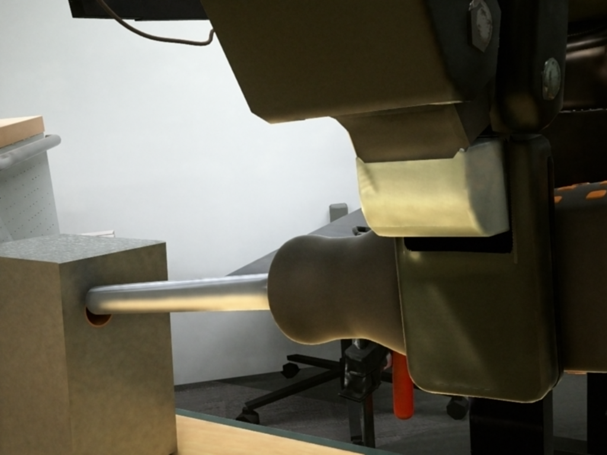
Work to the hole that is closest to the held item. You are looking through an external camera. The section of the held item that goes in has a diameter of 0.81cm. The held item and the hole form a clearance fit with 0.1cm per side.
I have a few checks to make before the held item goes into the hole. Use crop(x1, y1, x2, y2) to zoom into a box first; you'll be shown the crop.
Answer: crop(30, 190, 190, 350)
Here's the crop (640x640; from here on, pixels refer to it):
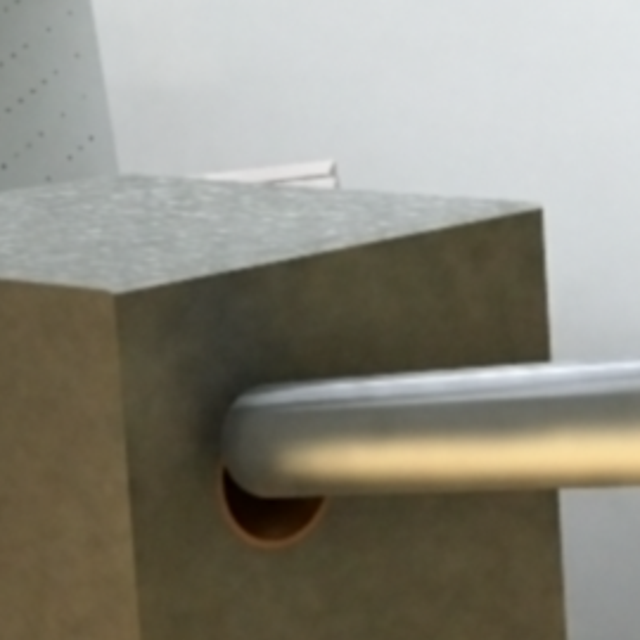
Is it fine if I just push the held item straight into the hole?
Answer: No. Swing the held item's back end 6° toward the bottom of the picture and 10° to the far side, pivoting on its leading end. Move the held item 2.0 mm toward the bottom of the picture and 3.8 mm to the far side. Then slide it straight in.
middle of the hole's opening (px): [278, 470]
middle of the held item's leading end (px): [266, 440]
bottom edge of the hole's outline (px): [265, 541]
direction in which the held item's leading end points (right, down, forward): [-0.75, 0.10, 0.66]
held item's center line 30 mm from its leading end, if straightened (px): [583, 486]
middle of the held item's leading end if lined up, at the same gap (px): [302, 474]
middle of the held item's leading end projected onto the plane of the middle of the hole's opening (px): [242, 437]
